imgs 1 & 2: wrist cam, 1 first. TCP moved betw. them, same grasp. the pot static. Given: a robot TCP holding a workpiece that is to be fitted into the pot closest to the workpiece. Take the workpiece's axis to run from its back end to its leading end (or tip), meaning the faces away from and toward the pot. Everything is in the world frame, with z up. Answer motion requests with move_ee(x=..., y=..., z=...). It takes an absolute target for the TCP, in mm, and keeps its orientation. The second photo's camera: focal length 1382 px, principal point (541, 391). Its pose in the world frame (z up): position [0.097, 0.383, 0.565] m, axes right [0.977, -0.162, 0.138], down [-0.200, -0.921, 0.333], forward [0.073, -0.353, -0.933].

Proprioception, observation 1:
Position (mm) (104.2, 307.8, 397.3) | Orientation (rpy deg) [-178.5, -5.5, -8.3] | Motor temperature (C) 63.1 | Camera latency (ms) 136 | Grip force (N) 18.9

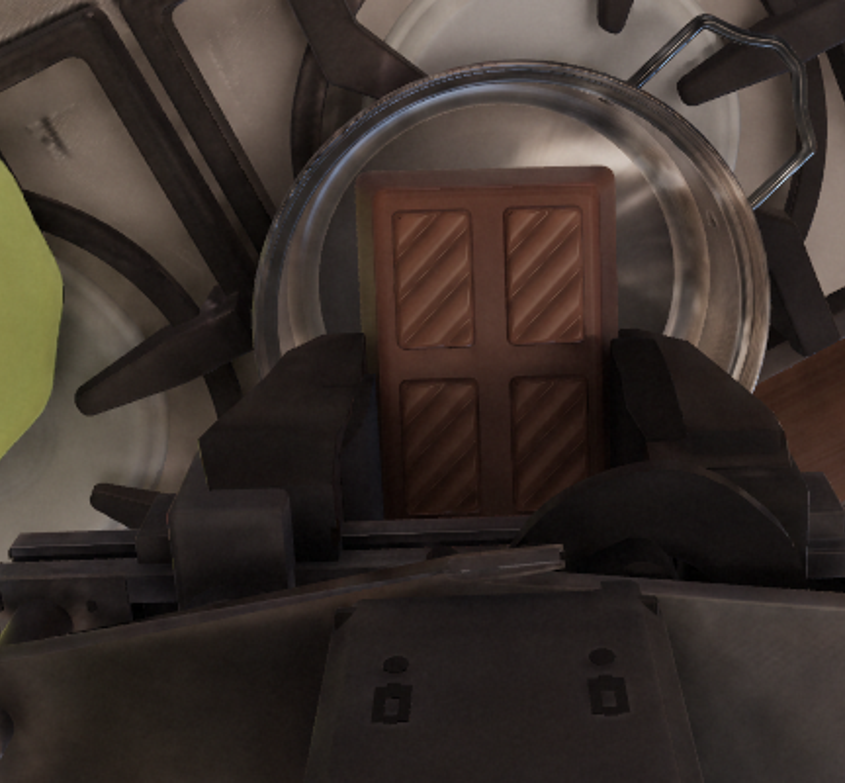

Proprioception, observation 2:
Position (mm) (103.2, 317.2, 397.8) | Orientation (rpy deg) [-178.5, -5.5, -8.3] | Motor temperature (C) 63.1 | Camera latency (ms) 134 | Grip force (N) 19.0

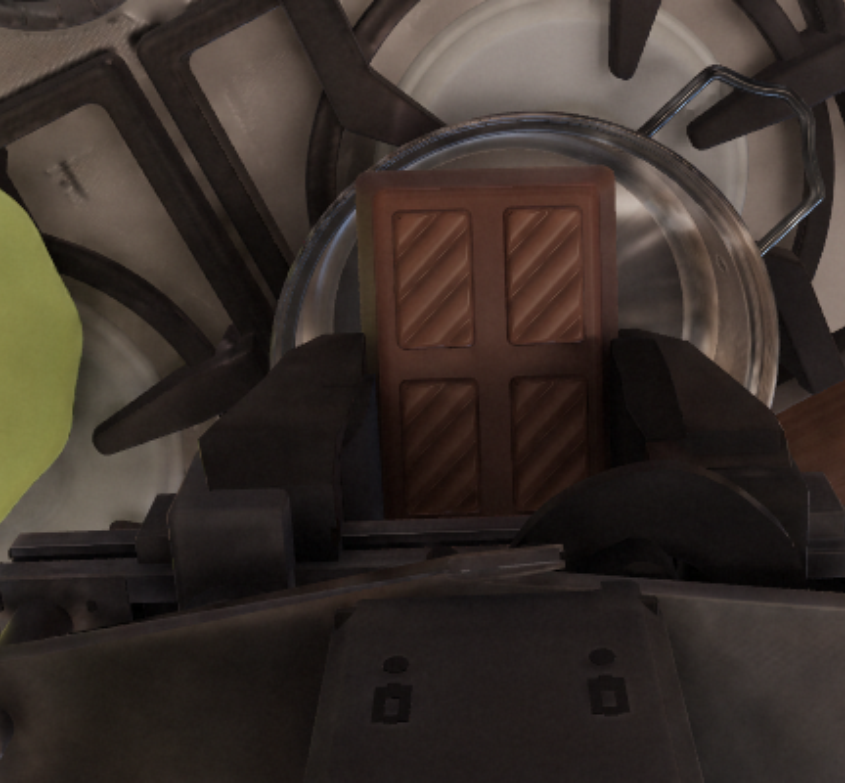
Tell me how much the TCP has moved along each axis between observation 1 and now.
(-1.0, 9.4, 0.5)
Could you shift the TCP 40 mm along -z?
move_ee(x=103.2, y=317.2, z=357.8)
